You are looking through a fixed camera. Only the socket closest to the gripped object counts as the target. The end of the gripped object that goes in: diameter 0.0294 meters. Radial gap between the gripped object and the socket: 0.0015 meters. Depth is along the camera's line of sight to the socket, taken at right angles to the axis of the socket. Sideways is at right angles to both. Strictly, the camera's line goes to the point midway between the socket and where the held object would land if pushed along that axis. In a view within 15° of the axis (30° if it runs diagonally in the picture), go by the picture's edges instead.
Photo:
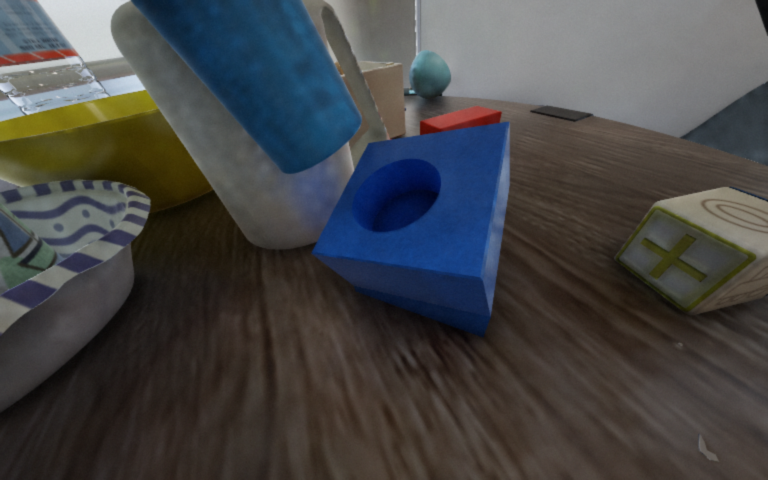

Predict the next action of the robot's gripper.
Tilt the gripped object's tail end 8° towards the camera, pivoting on its leading end. Shift the gripped object 11 mm right and 11 mm towards the camera. Then push it straight in.
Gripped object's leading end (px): (321, 144)
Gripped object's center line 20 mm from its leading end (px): (273, 73)
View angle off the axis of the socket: 49°
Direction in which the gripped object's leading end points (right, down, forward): [0.43, 0.62, 0.65]
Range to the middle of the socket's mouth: 8.3 cm
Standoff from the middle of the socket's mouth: 22 mm
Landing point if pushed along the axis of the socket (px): (356, 192)
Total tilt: 8°
